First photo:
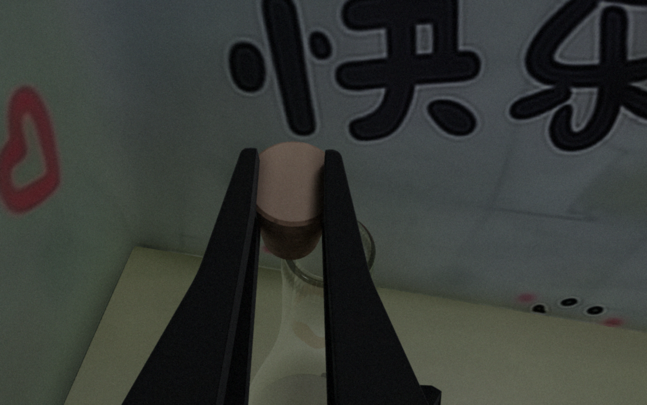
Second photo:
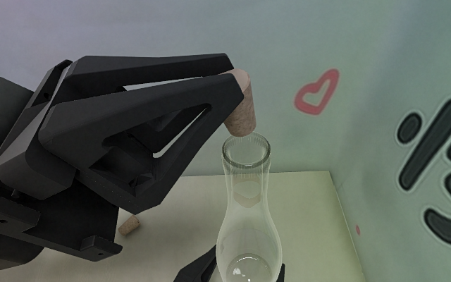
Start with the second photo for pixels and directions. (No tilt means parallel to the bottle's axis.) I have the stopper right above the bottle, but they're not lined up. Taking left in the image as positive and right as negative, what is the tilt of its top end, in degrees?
11°
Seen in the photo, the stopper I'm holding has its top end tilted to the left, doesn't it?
Yes
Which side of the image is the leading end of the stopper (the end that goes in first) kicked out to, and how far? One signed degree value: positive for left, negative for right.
-11°
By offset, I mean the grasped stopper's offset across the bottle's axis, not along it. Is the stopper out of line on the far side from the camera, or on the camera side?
On the far side from the camera, 11.6 mm.
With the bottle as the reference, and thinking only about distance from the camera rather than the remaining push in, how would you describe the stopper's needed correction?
Closer to the camera
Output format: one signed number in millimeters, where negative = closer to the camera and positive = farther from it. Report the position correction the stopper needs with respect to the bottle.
-11.6
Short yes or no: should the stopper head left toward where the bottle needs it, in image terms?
No
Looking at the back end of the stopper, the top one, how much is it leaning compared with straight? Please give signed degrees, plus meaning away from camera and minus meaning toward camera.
-3°
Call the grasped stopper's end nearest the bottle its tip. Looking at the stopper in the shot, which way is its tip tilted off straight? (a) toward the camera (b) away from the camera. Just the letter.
b
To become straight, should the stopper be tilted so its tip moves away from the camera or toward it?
It should be tilted so its tip moves toward the camera.
